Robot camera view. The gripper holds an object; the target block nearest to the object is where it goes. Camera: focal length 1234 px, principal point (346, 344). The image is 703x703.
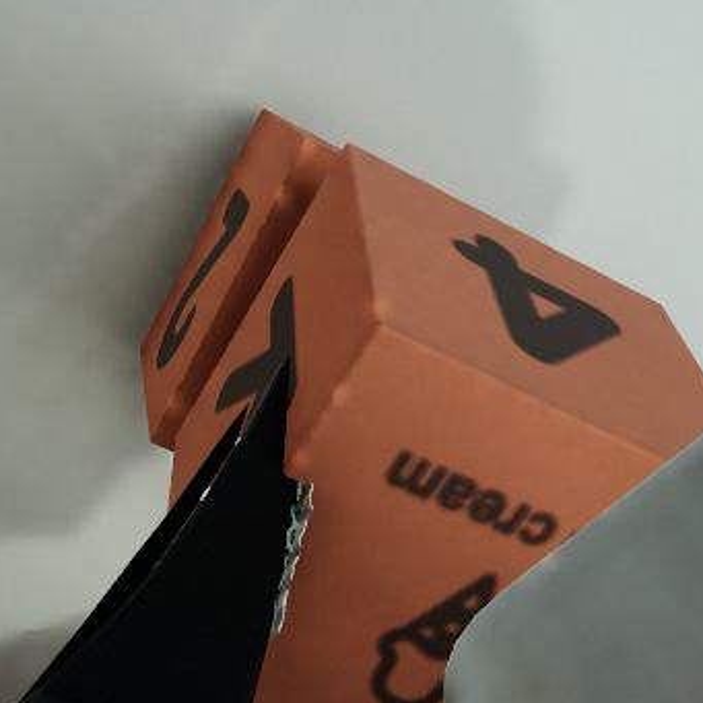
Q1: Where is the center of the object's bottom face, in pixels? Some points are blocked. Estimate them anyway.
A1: (414, 371)
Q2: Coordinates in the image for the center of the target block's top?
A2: (375, 363)
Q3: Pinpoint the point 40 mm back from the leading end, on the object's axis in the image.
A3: (453, 553)
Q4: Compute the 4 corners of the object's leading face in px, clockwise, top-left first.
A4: (346, 140), (662, 304), (470, 561), (174, 436)
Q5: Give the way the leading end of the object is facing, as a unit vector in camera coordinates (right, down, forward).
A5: [-0.06, -0.48, 0.87]
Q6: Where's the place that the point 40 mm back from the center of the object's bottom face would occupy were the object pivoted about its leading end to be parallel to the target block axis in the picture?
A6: (504, 478)
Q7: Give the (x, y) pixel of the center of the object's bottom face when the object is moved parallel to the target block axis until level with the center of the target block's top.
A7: (395, 347)
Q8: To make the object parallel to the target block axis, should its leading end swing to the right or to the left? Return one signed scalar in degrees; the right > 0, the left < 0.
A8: -7
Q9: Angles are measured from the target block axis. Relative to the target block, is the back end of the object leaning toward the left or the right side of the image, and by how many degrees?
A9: Toward the left side, 7 degrees
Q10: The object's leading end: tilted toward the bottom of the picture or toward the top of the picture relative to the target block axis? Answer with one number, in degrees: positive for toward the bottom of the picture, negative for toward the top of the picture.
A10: -13
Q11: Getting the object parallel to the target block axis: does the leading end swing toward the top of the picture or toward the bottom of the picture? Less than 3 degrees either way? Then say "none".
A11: down
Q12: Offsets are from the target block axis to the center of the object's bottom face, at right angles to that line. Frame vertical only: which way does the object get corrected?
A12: Toward the bottom
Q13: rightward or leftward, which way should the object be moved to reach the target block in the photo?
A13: leftward
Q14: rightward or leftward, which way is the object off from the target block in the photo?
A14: rightward
